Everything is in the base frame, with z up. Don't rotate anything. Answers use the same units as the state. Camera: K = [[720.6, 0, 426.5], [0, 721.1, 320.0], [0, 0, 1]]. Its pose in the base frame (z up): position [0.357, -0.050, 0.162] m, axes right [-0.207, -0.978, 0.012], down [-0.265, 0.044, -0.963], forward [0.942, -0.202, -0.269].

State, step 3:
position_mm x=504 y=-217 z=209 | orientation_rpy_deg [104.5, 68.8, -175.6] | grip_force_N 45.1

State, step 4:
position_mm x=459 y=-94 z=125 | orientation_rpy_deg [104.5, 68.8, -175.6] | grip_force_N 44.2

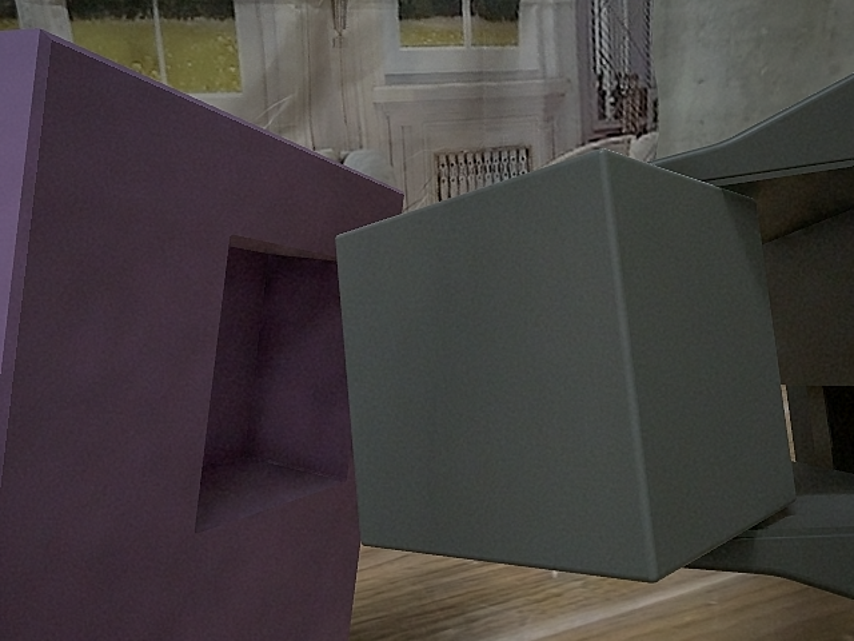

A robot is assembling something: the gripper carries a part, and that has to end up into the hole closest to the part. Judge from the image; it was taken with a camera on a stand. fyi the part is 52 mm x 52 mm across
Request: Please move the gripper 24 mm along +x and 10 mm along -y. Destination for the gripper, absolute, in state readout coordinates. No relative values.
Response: x=483 y=-104 z=125

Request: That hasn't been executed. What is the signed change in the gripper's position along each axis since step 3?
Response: x=-45 y=123 z=-84

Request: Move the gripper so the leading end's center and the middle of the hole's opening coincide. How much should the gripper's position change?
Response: x=18 y=28 z=-5

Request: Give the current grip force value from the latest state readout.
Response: 44.2 N
